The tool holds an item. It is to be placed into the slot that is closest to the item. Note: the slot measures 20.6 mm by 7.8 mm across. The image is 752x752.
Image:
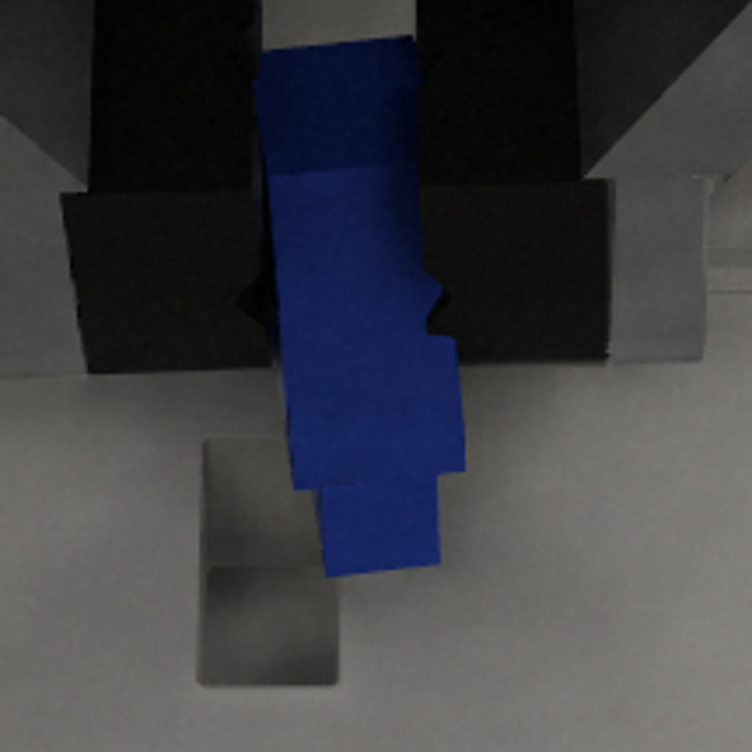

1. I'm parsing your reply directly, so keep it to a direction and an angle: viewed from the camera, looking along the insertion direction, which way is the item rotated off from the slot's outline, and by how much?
counterclockwise 6.4°

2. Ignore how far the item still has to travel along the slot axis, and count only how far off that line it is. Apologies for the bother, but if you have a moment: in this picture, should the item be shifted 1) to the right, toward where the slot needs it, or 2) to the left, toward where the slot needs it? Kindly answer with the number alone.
2

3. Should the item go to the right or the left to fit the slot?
It should go to the left.

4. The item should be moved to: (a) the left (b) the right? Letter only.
a

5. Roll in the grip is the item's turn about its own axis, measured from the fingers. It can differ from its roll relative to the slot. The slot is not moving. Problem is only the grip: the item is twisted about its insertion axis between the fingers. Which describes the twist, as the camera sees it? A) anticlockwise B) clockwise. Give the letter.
A

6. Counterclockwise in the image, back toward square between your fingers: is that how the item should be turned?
No

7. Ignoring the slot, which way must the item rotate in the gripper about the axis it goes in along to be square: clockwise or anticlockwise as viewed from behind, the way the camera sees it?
clockwise

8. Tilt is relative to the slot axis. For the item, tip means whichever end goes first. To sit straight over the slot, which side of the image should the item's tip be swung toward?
Left

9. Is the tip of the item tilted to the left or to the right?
The tip is tilted to the right.

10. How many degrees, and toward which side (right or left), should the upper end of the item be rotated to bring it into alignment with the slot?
2.6° to the right

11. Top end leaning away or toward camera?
toward

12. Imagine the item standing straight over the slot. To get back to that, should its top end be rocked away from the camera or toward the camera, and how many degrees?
Away from the camera, 5.7 degrees.
